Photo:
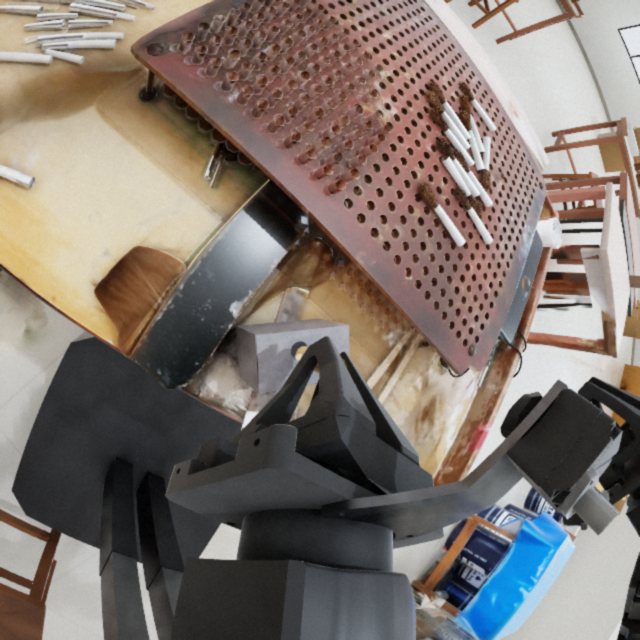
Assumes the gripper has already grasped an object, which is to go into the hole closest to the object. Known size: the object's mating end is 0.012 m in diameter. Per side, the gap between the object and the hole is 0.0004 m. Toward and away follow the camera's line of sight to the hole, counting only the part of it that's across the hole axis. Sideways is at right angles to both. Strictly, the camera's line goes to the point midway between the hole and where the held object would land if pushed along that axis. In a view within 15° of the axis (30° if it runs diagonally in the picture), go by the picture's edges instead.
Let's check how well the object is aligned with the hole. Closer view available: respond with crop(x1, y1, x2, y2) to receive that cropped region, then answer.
crop(230, 300, 330, 400)
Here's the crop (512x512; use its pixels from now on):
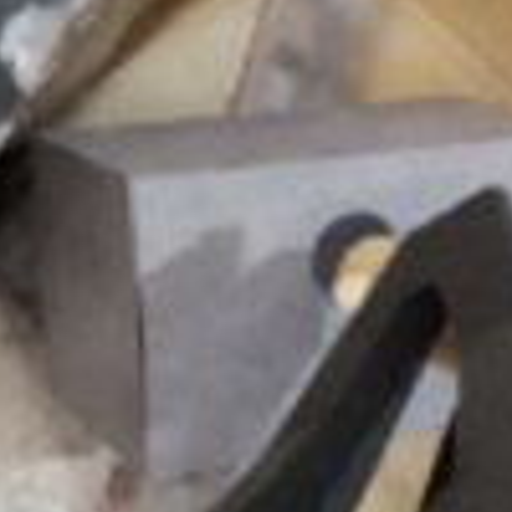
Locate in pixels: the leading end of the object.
(374, 281)
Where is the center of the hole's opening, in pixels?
(357, 260)
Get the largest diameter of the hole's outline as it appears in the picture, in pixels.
100
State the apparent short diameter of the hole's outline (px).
87
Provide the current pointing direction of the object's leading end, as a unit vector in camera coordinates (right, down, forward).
[-0.50, -0.12, 0.86]
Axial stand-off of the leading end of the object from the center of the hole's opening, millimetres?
13.7 mm
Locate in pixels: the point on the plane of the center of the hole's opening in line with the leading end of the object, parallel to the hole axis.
(326, 260)
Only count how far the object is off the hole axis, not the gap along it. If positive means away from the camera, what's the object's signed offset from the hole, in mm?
-4.2 mm
